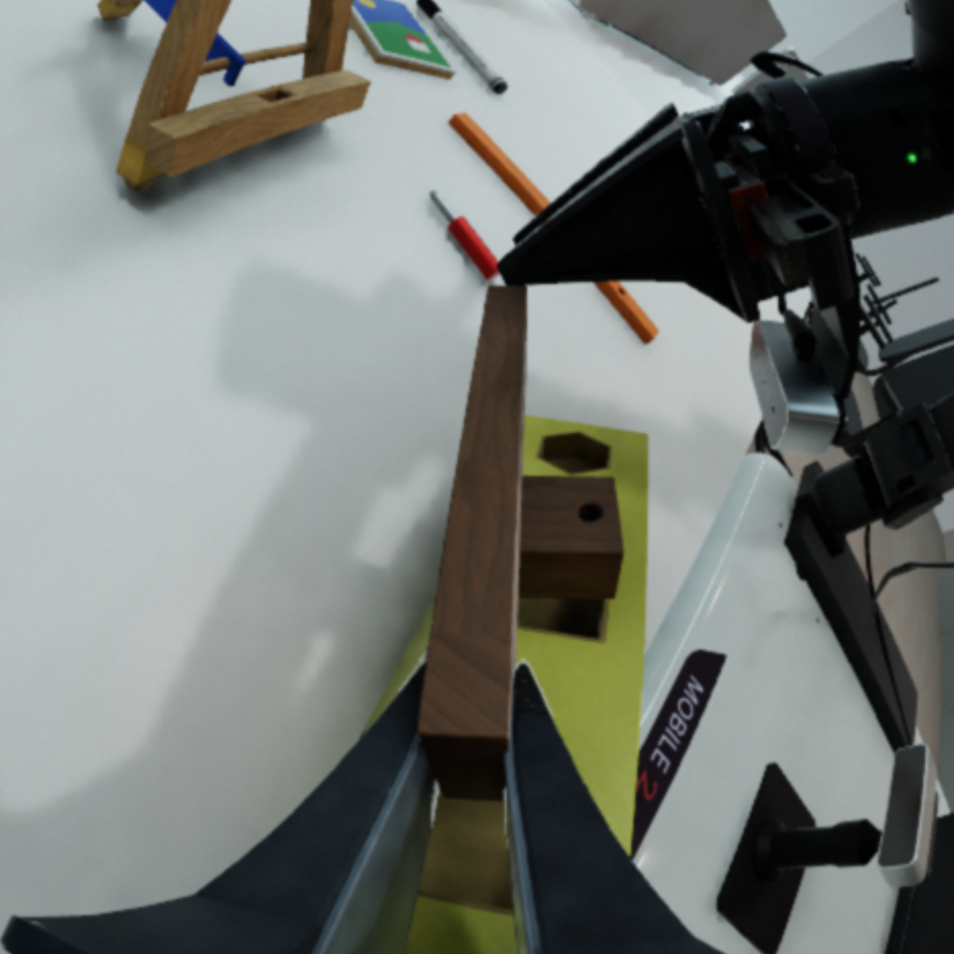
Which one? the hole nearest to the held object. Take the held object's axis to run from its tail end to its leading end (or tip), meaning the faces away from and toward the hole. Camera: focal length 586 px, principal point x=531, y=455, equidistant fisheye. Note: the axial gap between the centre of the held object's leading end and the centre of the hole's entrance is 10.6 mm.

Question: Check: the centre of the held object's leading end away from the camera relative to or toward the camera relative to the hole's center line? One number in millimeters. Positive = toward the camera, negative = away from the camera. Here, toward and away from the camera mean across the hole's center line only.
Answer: -2
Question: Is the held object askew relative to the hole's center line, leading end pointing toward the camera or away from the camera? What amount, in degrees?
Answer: away, 7°
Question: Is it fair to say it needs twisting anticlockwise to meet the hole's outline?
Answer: No
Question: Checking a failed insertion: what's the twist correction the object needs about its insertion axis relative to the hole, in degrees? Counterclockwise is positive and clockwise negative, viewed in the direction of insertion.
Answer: -9°
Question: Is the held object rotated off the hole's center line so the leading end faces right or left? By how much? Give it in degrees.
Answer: right, 3°
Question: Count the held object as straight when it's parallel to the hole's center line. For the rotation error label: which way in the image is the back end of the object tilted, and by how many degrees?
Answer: Left, 3°
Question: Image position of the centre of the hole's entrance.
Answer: x=546, y=589
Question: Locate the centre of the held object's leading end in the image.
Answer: x=555, y=559
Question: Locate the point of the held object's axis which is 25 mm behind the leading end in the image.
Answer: x=559, y=497
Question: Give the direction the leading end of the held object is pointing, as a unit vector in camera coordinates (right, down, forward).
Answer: [-0.01, 0.76, 0.65]
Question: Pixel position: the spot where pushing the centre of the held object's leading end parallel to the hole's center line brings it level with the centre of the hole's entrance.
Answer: x=552, y=585
